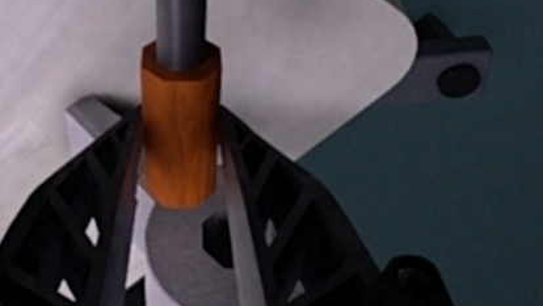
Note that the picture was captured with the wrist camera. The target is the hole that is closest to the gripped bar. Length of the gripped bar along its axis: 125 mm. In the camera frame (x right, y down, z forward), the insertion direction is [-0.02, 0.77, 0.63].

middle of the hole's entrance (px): (236, 236)
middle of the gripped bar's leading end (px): (181, 180)
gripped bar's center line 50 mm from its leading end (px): (181, 11)
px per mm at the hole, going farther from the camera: 3.2
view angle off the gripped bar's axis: 41 degrees
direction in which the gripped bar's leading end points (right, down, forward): [-0.01, 0.82, 0.58]
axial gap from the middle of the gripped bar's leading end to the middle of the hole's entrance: 2.73 cm
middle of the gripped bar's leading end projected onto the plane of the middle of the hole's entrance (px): (179, 242)
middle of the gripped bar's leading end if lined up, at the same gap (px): (244, 175)
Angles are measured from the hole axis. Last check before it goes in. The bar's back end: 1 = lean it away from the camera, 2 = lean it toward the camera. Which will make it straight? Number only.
2
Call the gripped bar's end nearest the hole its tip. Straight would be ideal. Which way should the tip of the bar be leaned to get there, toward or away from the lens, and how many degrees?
Away from the lens, 4°
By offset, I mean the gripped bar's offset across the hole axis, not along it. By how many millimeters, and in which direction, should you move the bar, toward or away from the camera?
3.6 mm away from the camera
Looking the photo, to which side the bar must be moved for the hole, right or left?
Right
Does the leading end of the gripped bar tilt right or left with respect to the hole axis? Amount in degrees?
right, 1 degree
